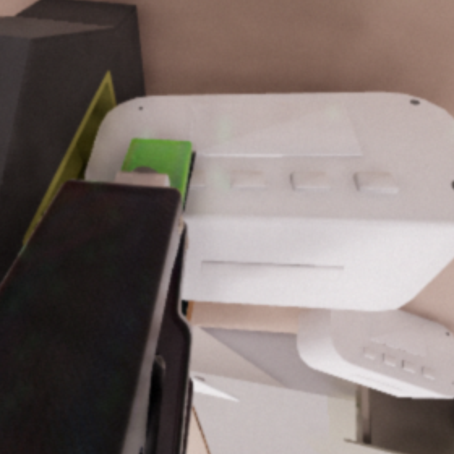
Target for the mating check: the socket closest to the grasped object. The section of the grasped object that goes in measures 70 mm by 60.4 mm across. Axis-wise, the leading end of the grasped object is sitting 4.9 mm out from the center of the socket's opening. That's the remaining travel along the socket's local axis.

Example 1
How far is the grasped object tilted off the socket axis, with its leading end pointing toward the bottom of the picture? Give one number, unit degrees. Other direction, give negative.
10
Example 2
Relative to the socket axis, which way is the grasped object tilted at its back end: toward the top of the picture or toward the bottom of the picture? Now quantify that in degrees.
Up, 10°
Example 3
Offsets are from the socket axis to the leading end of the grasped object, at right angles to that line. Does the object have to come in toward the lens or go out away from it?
in
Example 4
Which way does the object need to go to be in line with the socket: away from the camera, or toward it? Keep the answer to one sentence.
It needs to go toward the camera.
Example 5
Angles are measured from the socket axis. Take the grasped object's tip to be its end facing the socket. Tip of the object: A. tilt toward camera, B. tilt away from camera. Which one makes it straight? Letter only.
B
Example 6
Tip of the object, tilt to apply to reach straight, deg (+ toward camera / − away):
-4°
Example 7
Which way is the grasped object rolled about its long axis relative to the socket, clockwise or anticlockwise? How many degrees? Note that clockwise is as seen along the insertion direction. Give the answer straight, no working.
Clockwise, 9°
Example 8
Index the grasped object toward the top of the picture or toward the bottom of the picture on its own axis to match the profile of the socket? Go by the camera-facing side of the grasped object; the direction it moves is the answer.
Down
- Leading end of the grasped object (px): (105, 195)
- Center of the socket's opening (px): (92, 195)
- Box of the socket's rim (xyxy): [29, 79, 126, 298]
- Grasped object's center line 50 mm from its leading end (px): (217, 198)
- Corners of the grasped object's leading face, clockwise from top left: (102, 112), (122, 202), (108, 270), (79, 185)
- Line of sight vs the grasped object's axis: 75°
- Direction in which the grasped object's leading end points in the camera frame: [-0.99, -0.02, 0.13]
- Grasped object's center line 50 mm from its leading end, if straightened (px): (214, 218)
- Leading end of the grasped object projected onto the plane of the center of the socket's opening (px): (95, 193)
